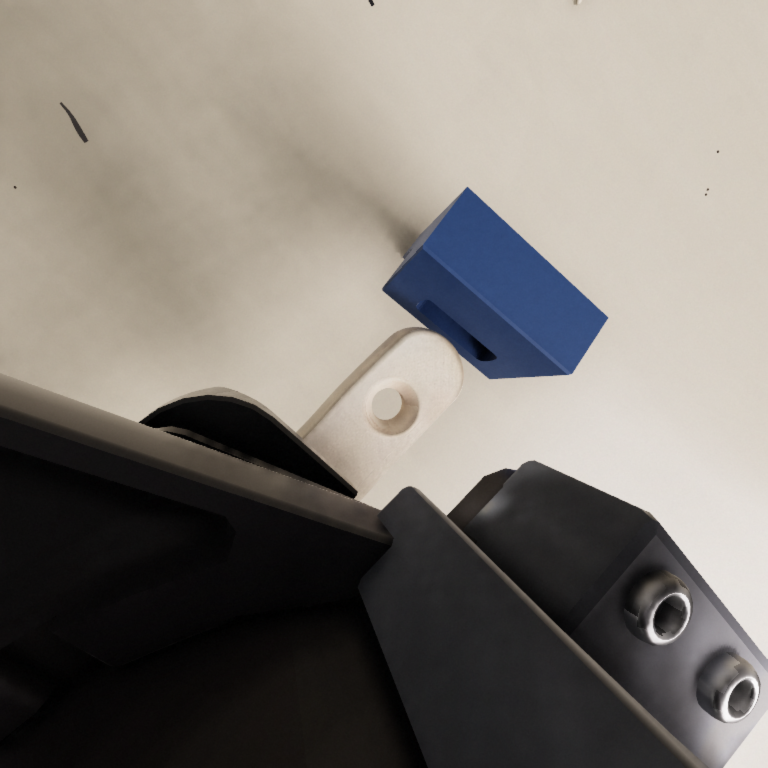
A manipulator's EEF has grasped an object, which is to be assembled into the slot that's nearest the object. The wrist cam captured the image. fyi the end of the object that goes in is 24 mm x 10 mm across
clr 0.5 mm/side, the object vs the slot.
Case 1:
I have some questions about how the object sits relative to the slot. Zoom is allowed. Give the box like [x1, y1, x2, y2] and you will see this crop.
[320, 210, 630, 520]
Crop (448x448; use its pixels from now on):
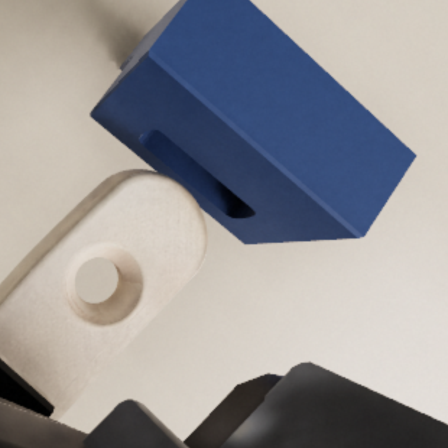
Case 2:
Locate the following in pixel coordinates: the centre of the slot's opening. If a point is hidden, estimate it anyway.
[195, 176]
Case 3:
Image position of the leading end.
[184, 192]
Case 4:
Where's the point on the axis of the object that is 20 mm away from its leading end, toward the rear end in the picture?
[109, 267]
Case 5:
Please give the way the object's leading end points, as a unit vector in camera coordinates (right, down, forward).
[0.70, -0.70, 0.11]
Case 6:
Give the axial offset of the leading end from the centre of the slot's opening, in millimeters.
3.1
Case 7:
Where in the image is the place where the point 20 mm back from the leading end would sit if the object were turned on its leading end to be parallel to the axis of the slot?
[122, 278]
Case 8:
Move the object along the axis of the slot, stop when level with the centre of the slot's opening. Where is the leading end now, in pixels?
[193, 179]
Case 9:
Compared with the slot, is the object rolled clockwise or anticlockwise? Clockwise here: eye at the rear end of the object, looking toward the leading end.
Clockwise
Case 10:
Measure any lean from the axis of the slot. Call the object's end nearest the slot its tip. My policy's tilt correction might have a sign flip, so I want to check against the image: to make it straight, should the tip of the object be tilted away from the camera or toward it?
The tip should be tilted away from the camera.
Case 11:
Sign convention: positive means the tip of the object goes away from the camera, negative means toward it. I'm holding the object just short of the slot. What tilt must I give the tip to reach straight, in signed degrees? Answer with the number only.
2
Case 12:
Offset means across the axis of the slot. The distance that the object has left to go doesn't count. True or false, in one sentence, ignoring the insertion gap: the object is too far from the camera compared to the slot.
True, it is too far from the camera.
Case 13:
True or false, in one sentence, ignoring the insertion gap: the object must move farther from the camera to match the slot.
False, it must not move farther from the camera.
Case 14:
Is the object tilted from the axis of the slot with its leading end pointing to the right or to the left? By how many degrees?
9° right
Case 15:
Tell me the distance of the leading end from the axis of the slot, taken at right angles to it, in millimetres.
2.2
